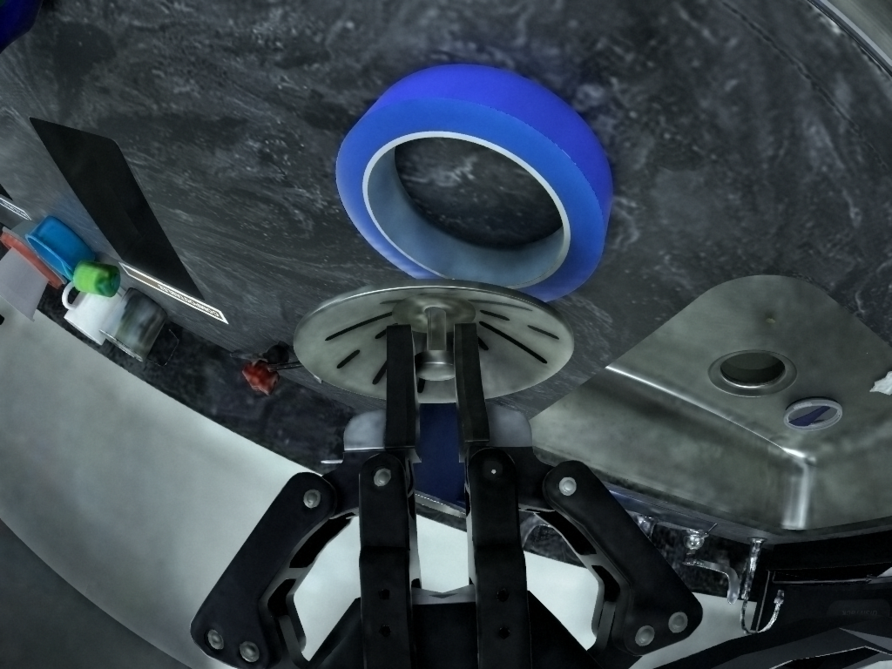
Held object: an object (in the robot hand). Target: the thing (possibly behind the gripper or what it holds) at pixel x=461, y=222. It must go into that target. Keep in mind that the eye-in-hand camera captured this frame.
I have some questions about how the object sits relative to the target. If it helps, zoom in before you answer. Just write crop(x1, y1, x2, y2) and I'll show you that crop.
crop(280, 80, 710, 510)
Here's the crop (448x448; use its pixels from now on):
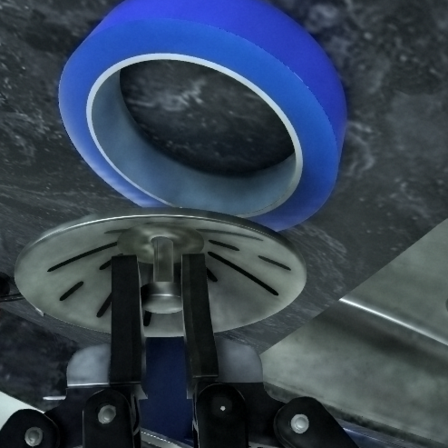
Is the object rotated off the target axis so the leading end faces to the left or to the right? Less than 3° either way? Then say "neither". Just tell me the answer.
Left
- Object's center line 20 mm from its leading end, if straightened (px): [135, 295]
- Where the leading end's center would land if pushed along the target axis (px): [199, 151]
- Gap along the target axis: 38.7 mm
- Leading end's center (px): [160, 239]
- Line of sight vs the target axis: 50.2°
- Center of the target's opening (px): [189, 148]
